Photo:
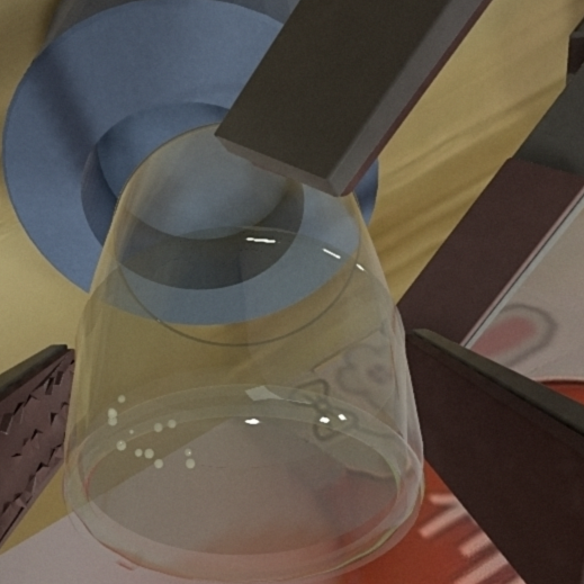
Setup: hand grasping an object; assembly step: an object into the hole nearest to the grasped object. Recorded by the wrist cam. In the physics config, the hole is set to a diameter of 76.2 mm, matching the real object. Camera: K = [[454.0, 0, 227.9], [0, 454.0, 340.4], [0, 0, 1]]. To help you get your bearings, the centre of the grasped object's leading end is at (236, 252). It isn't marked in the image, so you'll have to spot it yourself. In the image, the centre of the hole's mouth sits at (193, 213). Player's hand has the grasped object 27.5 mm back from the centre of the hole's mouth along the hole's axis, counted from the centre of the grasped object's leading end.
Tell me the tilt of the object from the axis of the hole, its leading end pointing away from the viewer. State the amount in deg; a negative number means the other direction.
12

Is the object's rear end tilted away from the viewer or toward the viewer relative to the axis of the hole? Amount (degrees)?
12° toward

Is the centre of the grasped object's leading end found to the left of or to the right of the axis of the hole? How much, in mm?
14 mm right

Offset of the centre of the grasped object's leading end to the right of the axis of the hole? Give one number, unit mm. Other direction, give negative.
14

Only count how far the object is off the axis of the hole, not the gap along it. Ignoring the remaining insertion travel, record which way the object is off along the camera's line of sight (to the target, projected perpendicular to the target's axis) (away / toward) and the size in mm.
Toward, 7 mm

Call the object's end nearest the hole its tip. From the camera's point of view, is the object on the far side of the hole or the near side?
The near side
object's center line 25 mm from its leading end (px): (237, 301)
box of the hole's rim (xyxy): [81, 102, 304, 289]
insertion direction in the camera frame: [0.00, -0.80, 0.60]
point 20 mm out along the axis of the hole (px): (191, 252)
